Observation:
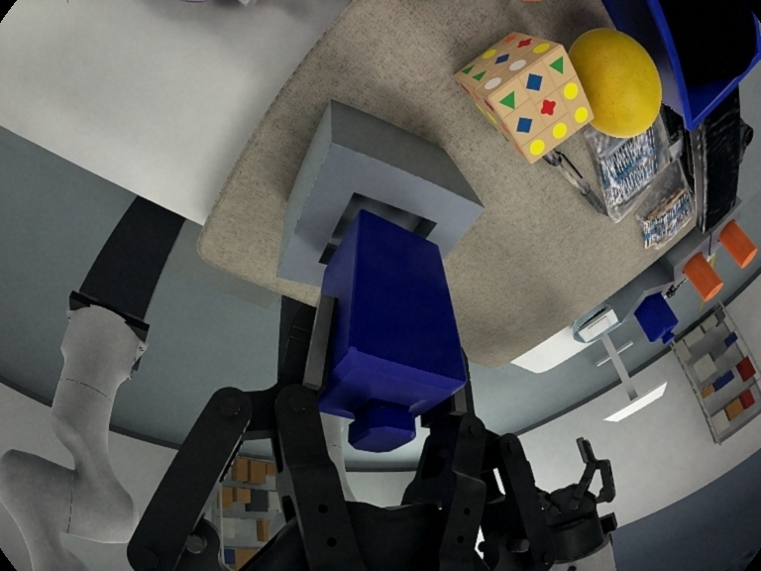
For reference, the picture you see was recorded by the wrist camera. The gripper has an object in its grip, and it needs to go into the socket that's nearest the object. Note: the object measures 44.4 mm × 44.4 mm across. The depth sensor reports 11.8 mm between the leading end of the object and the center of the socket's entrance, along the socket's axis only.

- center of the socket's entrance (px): [376, 242]
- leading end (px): [379, 257]
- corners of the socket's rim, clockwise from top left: [353, 191], [438, 222], [393, 281], [317, 262]
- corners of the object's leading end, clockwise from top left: [361, 206], [439, 244], [394, 298], [323, 270]
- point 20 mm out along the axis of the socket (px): [381, 268]
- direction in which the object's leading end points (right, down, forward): [-0.01, -0.69, 0.73]
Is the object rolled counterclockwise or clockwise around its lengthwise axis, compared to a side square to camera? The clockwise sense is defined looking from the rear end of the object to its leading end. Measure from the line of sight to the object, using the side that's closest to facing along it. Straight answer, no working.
clockwise
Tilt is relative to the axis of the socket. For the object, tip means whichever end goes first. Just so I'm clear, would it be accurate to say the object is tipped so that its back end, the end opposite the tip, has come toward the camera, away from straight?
Yes
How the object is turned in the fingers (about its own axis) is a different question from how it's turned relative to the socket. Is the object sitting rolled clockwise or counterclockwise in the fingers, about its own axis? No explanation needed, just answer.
clockwise
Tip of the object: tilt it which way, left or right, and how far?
6.6° to the left
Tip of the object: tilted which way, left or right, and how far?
6.6° to the right
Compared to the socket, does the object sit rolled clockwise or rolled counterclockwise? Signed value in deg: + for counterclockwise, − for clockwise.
-2.1
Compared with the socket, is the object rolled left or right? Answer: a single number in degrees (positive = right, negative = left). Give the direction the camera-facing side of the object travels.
2.1
